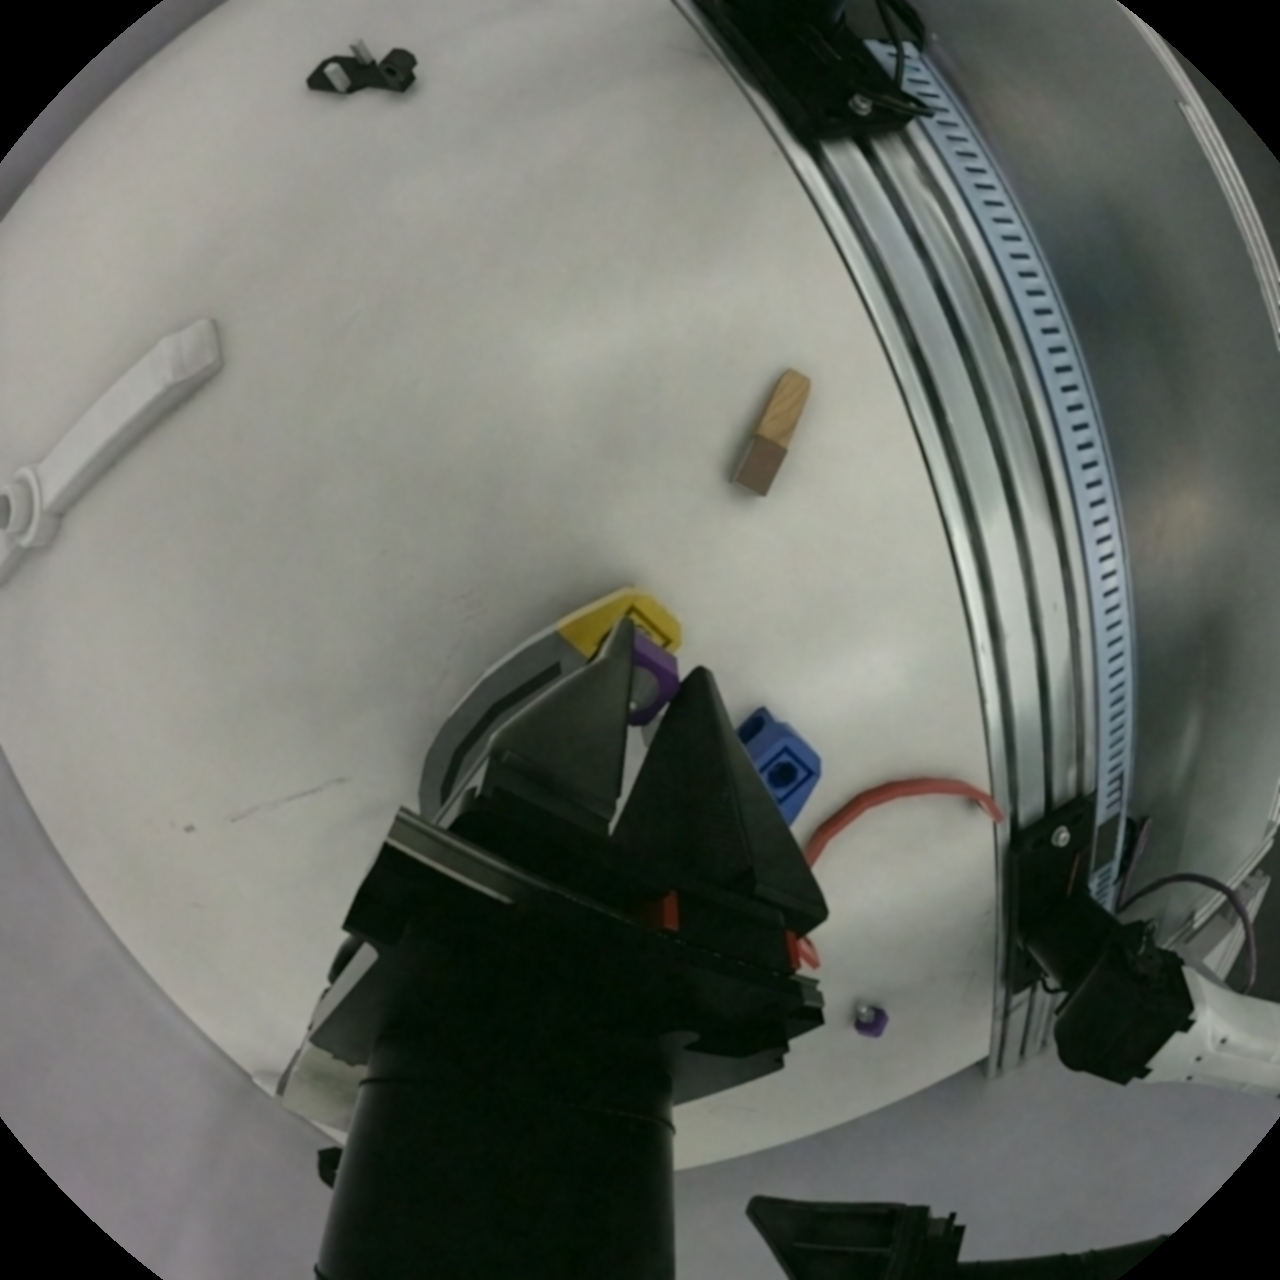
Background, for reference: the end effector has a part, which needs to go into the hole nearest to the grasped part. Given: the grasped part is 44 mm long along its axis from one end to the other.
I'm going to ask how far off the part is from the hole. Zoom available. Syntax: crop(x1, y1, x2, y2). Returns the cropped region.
crop(580, 550, 720, 690)
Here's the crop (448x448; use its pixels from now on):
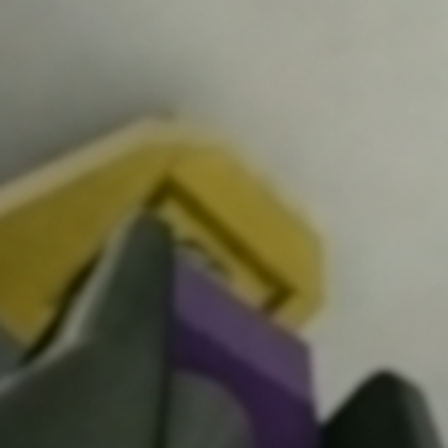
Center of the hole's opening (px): [171, 295]
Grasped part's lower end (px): [182, 269]
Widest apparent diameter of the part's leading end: 61 px
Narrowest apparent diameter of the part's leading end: 55 px
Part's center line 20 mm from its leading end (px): [174, 364]
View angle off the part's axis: 25.7°
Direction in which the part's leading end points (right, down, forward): [0.03, -0.44, 0.90]
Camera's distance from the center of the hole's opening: 19.5 cm
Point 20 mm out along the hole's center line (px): [179, 347]
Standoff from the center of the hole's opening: 15.2 mm
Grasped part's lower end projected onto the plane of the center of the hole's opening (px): [176, 235]
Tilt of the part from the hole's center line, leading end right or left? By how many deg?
4.4° right
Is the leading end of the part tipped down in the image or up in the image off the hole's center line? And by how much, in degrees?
11.5° up
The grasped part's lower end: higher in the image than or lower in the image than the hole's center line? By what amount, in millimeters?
6.8 mm higher
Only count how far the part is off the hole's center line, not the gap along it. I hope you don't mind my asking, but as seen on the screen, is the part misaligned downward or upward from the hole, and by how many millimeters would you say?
Upward, 6.8 mm
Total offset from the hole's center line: 6.8 mm
